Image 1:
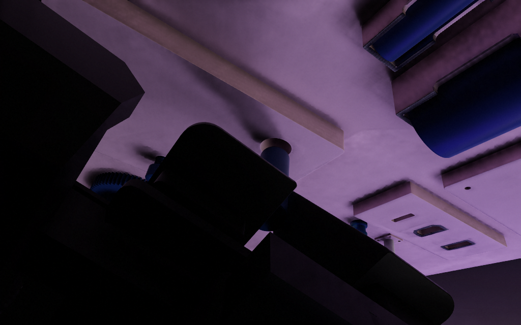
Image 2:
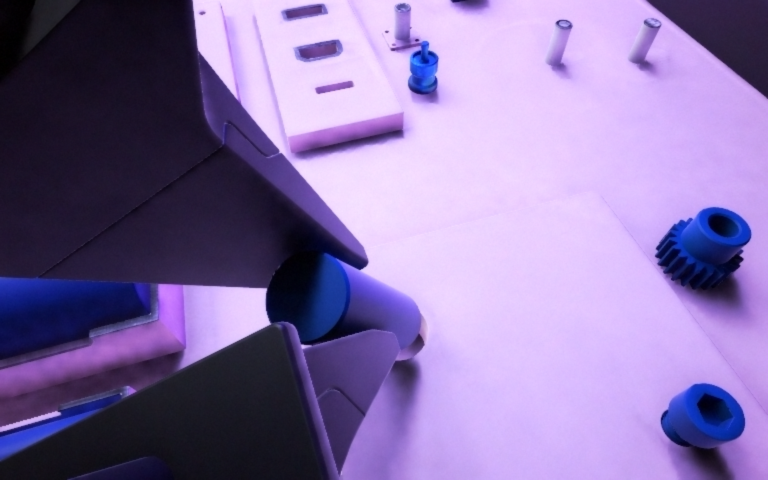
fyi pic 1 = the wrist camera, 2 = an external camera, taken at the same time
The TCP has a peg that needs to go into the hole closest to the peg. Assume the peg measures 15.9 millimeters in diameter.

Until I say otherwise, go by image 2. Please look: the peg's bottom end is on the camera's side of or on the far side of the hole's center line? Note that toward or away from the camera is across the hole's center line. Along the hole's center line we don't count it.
Camera's side
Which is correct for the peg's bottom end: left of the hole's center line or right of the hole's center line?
Left
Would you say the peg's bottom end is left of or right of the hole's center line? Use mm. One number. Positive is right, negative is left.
-1
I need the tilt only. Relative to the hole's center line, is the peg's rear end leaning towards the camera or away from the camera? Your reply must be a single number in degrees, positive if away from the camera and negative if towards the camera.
-21
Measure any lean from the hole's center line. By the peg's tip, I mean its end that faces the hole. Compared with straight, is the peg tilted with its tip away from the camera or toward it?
It's tilted with its tip away from the camera.
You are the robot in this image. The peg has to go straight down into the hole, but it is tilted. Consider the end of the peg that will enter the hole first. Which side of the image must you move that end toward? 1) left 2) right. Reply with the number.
1
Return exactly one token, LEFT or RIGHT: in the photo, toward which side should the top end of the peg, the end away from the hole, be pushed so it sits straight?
RIGHT
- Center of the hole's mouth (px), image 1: (275, 148)
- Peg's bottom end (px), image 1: (274, 159)
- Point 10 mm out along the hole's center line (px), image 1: (273, 162)
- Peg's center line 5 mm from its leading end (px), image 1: (274, 163)
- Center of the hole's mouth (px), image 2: (397, 330)
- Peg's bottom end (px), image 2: (392, 321)
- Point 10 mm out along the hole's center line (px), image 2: (397, 314)
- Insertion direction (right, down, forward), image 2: [0.02, 0.58, 0.81]
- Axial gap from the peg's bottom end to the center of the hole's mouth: 9 mm
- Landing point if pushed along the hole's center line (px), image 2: (392, 334)
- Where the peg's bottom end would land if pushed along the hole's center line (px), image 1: (276, 146)
